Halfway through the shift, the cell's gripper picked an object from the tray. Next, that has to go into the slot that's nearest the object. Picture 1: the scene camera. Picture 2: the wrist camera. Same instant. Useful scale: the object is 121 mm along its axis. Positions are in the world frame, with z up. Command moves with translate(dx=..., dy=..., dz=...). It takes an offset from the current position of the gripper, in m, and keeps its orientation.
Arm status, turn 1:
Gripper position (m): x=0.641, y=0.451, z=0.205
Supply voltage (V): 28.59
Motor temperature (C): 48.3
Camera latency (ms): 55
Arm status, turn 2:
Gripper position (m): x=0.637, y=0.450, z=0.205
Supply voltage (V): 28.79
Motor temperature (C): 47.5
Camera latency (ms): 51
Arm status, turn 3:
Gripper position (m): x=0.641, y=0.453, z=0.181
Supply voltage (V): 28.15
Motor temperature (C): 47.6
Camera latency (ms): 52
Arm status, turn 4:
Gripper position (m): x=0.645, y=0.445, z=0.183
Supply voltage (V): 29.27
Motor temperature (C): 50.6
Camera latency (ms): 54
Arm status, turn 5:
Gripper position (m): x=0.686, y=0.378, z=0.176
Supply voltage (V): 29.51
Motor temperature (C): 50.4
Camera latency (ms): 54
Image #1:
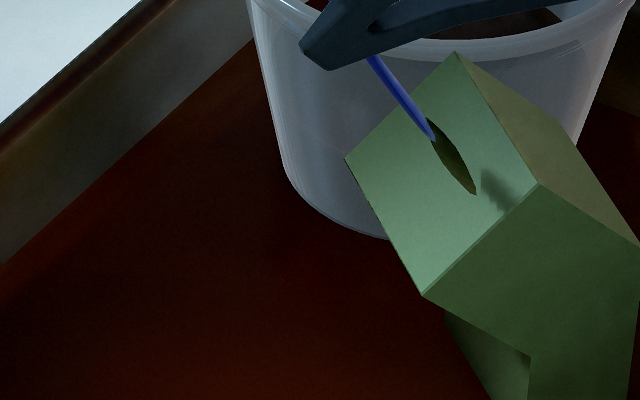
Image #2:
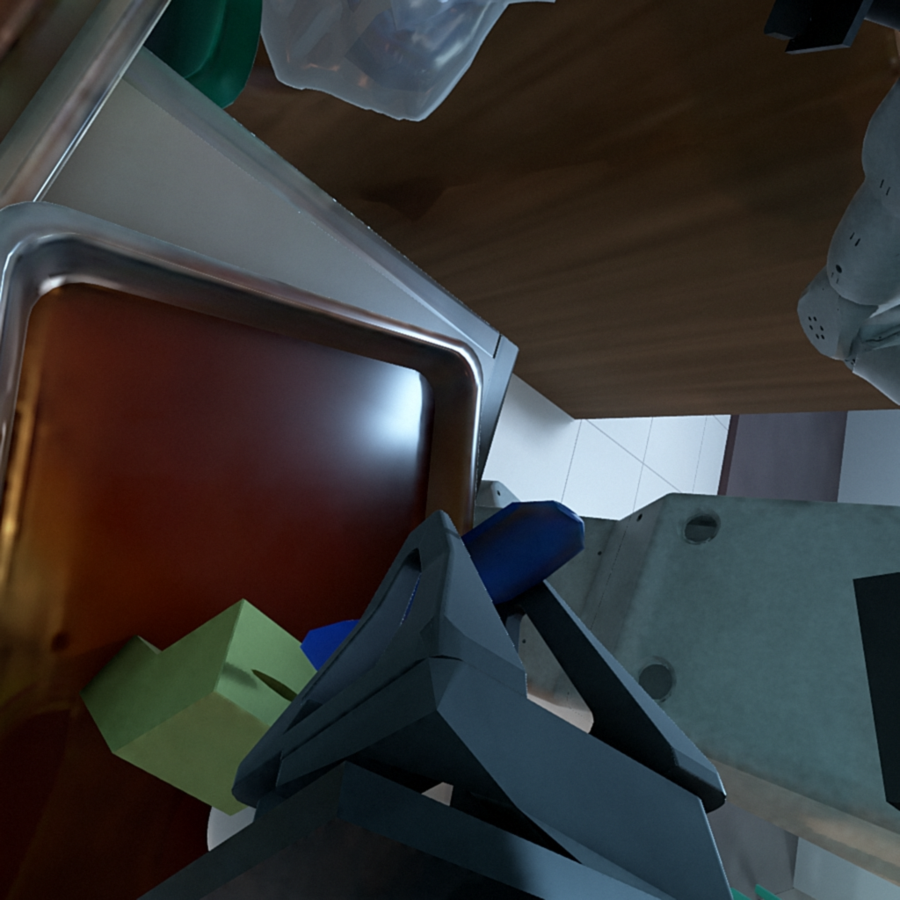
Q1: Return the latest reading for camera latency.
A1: 54 ms
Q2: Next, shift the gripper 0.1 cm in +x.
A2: translate(dx=0.001, dy=0.000, dz=0.000)
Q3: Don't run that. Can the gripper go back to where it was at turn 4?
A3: translate(dx=-0.041, dy=0.067, dz=0.007)
